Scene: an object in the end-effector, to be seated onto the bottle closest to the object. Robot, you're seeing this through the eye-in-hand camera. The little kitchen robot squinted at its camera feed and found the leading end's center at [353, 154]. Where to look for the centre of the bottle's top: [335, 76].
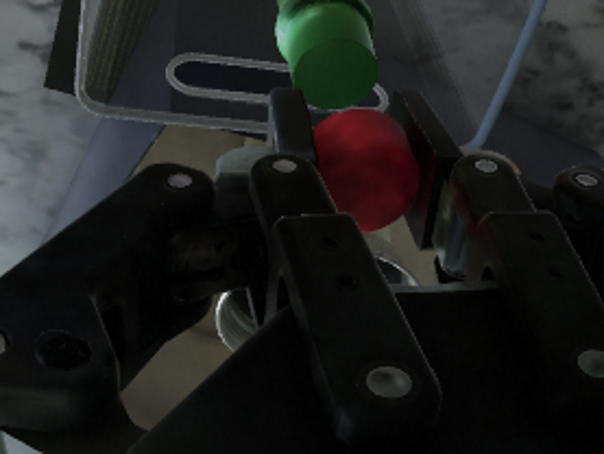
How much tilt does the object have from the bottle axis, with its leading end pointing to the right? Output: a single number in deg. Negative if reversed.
-3
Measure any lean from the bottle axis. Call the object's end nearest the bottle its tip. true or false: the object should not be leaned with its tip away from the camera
true
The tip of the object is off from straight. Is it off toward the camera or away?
away
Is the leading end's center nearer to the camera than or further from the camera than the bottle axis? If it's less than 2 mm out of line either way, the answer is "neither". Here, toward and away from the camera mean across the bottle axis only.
further
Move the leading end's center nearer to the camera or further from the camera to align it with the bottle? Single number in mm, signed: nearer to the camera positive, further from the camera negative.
5
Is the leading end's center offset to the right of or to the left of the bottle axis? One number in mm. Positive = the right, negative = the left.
0
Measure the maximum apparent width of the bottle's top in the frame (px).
87
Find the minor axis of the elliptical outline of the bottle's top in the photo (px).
70
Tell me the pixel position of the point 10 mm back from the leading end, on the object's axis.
[362, 181]
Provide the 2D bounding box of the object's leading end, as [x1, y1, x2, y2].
[299, 107, 406, 196]
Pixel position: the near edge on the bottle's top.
[327, 40]
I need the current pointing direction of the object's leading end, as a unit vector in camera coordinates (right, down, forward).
[-0.06, -0.46, 0.88]
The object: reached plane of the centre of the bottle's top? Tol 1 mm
no
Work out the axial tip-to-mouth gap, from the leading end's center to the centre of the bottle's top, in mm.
23
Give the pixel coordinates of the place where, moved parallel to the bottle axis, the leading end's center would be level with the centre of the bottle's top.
[339, 91]
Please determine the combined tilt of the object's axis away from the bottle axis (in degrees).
7
